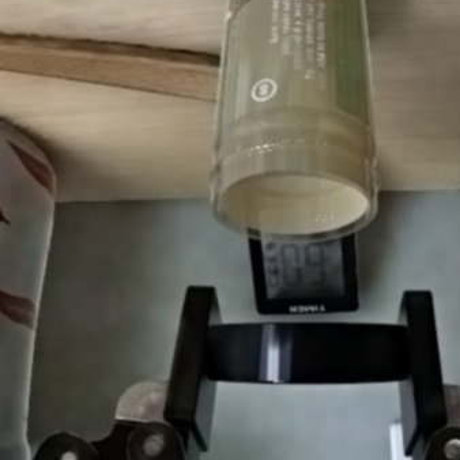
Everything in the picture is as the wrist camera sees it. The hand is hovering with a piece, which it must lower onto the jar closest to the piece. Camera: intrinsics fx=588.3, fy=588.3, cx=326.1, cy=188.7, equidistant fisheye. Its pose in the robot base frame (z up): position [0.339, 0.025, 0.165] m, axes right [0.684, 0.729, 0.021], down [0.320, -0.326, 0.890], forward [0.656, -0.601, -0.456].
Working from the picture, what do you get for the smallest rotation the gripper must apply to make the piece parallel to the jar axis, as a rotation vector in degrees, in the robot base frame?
[-8, -7, 0]
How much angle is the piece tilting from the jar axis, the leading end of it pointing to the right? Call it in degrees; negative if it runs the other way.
0
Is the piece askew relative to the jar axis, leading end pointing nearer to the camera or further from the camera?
nearer
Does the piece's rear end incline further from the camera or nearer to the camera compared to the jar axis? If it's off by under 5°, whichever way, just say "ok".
further
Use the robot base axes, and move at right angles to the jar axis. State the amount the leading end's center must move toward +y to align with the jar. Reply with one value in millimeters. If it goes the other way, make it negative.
-3.4
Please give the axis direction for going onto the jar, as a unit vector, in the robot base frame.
[0.00, 0.00, -1.00]
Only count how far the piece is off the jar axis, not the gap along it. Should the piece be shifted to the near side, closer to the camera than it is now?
No
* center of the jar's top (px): [294, 212]
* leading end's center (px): [307, 329]
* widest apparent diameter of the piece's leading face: 203 px
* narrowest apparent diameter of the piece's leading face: 13 px
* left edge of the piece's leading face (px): [207, 327]
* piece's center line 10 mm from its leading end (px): [307, 369]
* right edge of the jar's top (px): [377, 212]
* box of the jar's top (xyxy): [211, 172, 378, 243]
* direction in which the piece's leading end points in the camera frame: [-0.01, -0.96, 0.29]
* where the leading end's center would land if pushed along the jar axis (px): [306, 210]
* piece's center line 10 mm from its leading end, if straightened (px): [308, 368]
